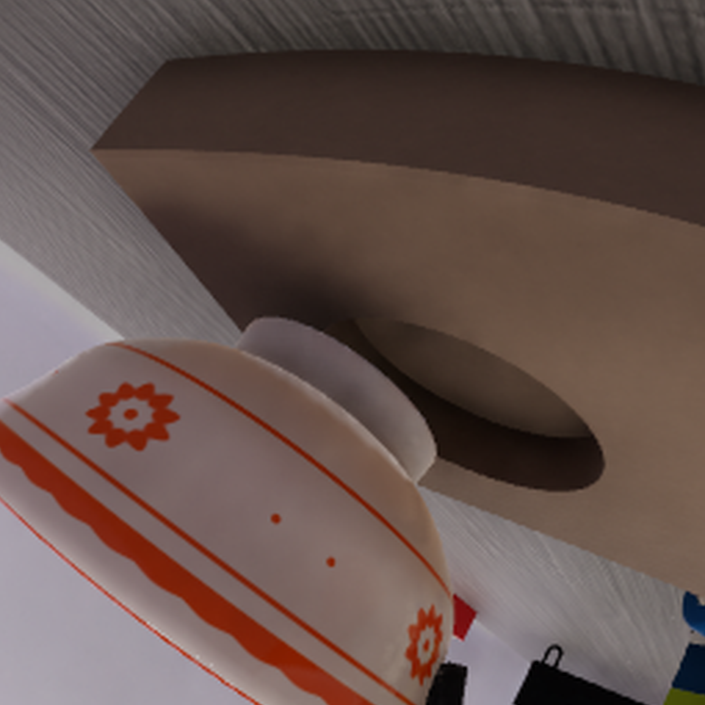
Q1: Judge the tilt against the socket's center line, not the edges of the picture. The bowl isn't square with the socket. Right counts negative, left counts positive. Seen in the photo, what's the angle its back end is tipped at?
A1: 8°
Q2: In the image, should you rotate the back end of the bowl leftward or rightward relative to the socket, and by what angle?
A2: Rightward, 8°
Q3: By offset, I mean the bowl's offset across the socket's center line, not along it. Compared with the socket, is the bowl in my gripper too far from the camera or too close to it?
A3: It's too close to the camera.
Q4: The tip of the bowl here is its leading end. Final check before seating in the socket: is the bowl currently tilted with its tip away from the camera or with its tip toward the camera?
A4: It is tilted with its tip 2° away from the camera.
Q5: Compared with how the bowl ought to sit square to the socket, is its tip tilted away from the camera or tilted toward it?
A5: Away from the camera
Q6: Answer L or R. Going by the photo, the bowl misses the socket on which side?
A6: L
